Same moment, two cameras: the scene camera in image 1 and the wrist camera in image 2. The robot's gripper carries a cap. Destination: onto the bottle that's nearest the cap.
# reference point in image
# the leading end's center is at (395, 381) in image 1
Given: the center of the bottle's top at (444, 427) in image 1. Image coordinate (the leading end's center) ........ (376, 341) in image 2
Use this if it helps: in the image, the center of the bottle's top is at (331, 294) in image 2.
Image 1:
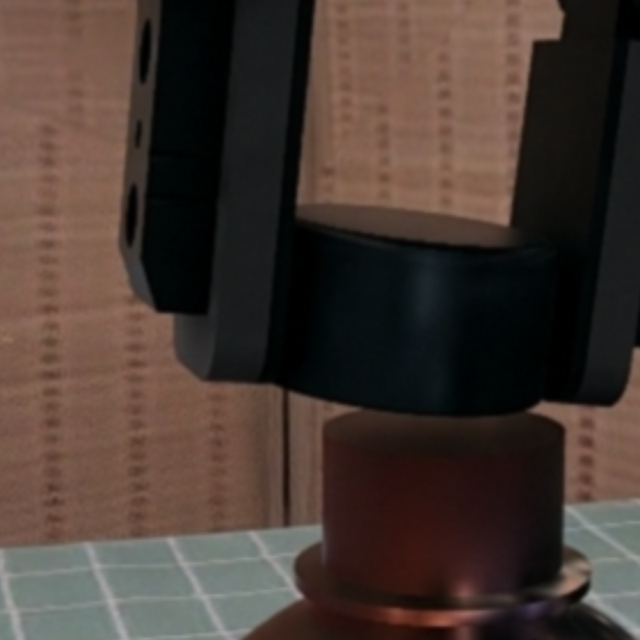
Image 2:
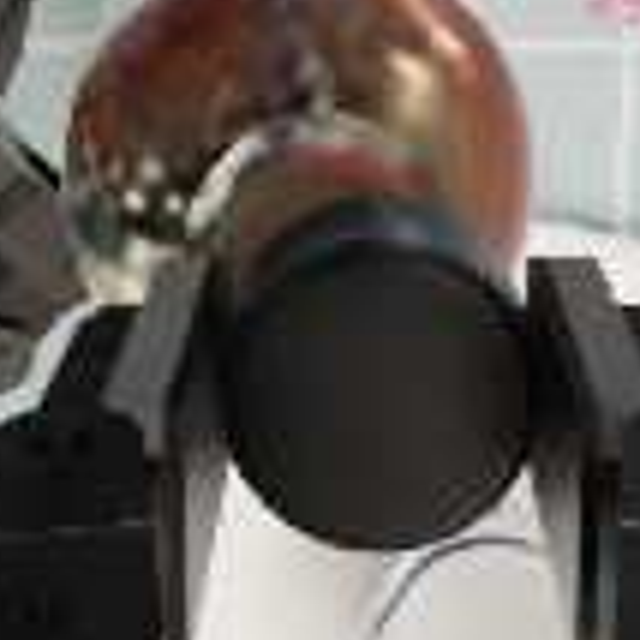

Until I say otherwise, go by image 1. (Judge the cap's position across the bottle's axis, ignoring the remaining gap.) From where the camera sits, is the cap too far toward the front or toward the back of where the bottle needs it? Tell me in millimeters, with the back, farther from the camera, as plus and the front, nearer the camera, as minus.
+2.0 mm
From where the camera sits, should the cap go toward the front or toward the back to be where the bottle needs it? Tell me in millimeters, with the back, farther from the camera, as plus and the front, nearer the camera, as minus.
-2.0 mm
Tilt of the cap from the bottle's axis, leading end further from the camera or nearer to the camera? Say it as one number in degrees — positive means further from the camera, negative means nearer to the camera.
0
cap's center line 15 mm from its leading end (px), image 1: (412, 238)
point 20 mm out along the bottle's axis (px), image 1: (446, 234)
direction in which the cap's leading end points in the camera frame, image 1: [-0.12, 0.98, 0.17]
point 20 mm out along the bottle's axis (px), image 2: (351, 373)
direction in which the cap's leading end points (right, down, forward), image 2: [0.01, -0.10, 1.00]
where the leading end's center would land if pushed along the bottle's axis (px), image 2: (371, 325)
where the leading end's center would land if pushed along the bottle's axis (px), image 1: (394, 422)
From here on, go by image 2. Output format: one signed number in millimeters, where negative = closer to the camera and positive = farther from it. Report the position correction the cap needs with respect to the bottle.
-4.5
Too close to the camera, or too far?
Too far.
